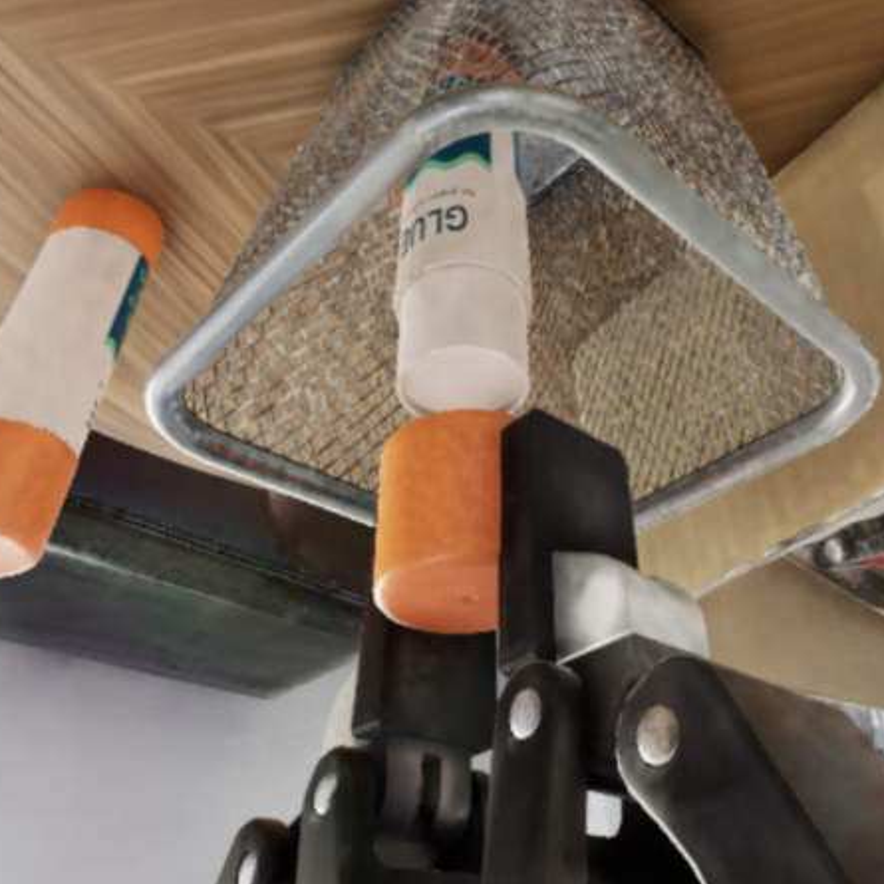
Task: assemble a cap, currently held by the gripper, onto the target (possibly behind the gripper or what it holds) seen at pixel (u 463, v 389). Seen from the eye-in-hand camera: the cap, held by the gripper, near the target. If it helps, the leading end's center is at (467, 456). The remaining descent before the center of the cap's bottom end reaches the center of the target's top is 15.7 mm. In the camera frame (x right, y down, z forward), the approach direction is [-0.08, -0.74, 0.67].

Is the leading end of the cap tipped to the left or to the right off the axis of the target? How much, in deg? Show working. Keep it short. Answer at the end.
Leading end at (467, 456)
20 mm back along its center line: (468, 571)
If it were straight, that would be at (466, 570)
The difference has a component of 2.2 px to the right
At about 6.76 px/mm, that's 2.2 / 6.76 = 0.3 mm
Its rear end leans asin(0.3 / 20) = 1° that way, so its leading end points to the left
Answer: 1° left

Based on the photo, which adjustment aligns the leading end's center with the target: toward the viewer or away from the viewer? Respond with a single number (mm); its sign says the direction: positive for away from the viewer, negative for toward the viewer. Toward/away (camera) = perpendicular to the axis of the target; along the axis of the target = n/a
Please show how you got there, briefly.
Leading end at (467, 456), target at (463, 389)
Gap along the axis ≈ 15.7 mm
Pushed straight on, it lands at (467, 381)
Its miss has a component of 7.6 px toward the viewer
Scale that way ≈ 3.42 px/mm
Offset = 7.6 / 3.42 = 2.2 mm
Answer: 2.2

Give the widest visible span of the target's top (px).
133

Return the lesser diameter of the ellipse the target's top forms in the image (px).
81

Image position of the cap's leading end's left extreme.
(381, 458)

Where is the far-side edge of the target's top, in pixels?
(462, 427)

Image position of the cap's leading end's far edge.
(466, 499)

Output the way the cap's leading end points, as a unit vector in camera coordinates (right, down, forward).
[-0.09, -0.74, 0.66]
